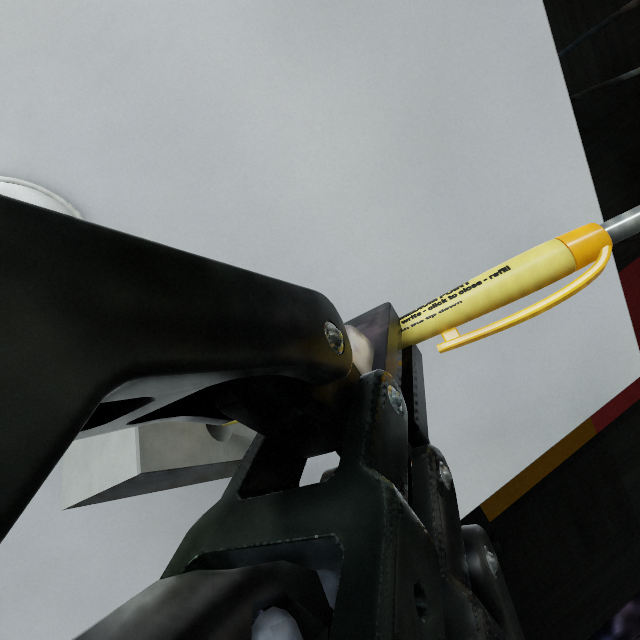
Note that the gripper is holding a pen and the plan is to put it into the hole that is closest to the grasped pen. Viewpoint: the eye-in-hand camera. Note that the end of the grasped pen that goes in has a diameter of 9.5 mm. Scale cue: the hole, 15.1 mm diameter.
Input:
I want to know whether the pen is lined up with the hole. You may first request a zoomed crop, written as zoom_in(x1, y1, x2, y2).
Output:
zoom_in(160, 380, 260, 480)
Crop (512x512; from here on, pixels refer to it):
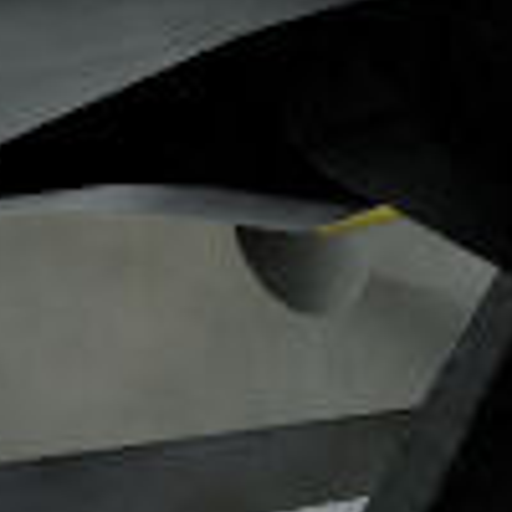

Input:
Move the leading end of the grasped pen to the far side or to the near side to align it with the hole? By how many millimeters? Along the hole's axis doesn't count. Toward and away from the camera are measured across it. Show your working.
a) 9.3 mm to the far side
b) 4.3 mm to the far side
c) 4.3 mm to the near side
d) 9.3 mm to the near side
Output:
Leading end at [317, 209], hole at [304, 215]
Gap along the axis ≈ 4.8 mm
Pushed straight in, it lands at [268, 233]
Its miss has a component of 40.2 px to the near side
Scale that way ≈ 9.41 px/mm
Offset = 40.2 / 9.41 = 4.3 mm
Answer: b

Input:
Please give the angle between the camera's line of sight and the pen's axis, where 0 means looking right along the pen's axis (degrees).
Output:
49 degrees

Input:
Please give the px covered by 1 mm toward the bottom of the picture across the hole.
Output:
13.3

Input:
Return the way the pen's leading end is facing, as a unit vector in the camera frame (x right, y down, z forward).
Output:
[-0.83, 0.46, 0.32]

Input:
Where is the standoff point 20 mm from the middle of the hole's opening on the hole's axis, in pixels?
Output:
[509, 116]

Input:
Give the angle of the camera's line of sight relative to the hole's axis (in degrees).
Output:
50 degrees

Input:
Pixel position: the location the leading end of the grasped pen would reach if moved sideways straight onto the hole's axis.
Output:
[352, 192]

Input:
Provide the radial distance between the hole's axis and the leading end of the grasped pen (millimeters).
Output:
4.3 mm
